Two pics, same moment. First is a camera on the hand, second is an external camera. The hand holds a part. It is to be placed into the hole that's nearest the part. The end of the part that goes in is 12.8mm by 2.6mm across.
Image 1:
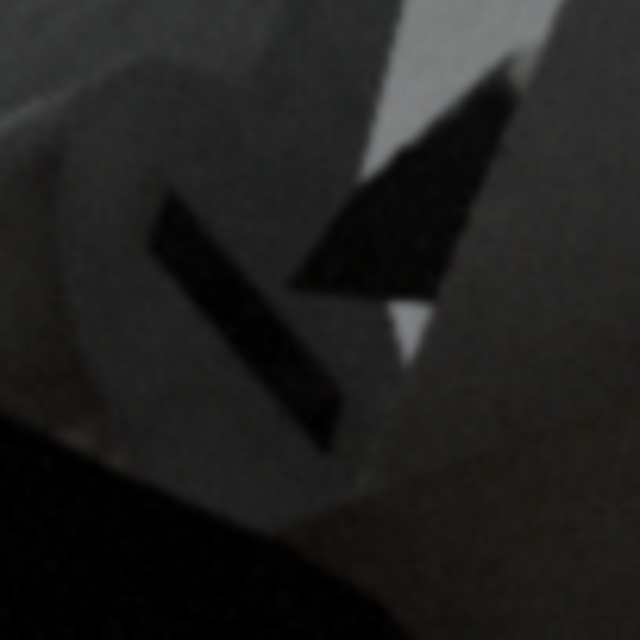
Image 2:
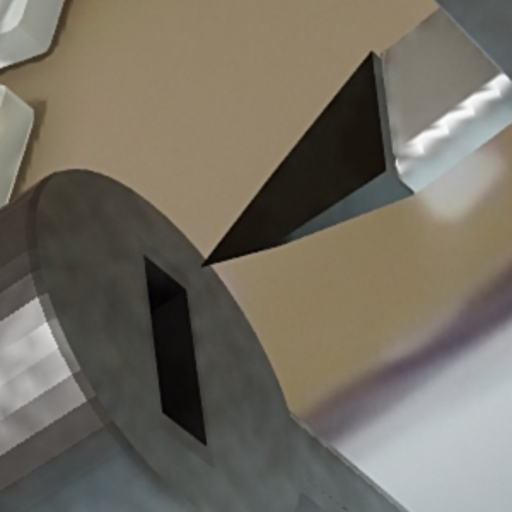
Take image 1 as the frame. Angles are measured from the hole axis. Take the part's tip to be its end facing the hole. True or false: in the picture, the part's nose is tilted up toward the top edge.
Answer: True

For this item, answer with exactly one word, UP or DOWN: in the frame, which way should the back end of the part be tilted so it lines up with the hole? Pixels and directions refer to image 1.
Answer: UP

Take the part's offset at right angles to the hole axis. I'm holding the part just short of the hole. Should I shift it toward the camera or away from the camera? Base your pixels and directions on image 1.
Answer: I should shift it away from the camera.

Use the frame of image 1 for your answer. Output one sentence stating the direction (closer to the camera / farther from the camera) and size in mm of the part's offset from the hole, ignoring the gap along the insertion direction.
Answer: The part is 4 mm closer to the camera.

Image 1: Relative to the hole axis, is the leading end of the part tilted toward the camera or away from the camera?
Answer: away

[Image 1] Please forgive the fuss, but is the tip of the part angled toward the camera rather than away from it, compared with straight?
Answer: No

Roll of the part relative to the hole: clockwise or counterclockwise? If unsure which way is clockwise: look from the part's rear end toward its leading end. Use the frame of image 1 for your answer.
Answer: clockwise
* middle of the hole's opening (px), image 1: x=248, y=323
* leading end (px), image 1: x=283, y=289
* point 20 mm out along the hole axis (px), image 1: x=591, y=170
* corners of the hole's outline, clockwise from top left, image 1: x=169, y=186, x=344, y=394, x=327, y=458, x=145, y=247
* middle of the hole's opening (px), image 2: x=174, y=348
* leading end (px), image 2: x=199, y=268
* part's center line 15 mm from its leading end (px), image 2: x=368, y=138
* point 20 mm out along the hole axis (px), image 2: x=416, y=194
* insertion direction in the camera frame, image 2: [-0.78, 0.47, 0.41]
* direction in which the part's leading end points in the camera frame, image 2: [-0.72, 0.51, 0.47]
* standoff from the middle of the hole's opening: 5 mm
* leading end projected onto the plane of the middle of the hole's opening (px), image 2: x=146, y=302
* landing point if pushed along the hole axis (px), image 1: x=206, y=324
